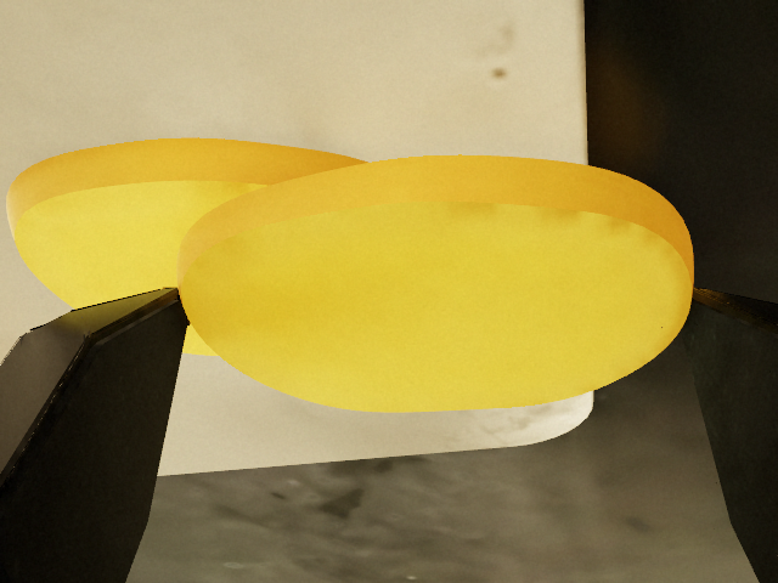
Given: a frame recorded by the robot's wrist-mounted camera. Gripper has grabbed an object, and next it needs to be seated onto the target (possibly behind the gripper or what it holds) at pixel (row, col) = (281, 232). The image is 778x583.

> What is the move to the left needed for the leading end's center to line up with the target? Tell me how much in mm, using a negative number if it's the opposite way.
29.8
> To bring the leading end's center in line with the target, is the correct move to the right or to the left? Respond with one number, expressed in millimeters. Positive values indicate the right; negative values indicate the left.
-29.8
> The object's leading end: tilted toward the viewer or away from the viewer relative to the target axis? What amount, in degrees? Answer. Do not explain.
2° away
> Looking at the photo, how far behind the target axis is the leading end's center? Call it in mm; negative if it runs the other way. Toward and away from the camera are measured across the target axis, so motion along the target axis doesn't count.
-8.2
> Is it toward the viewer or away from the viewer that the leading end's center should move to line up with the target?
Away
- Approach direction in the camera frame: [0.02, -0.80, 0.60]
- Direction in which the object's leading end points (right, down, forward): [0.00, -0.78, 0.62]
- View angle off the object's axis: 52°
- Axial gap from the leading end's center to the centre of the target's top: 5.2 mm
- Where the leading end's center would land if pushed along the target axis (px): (432, 263)
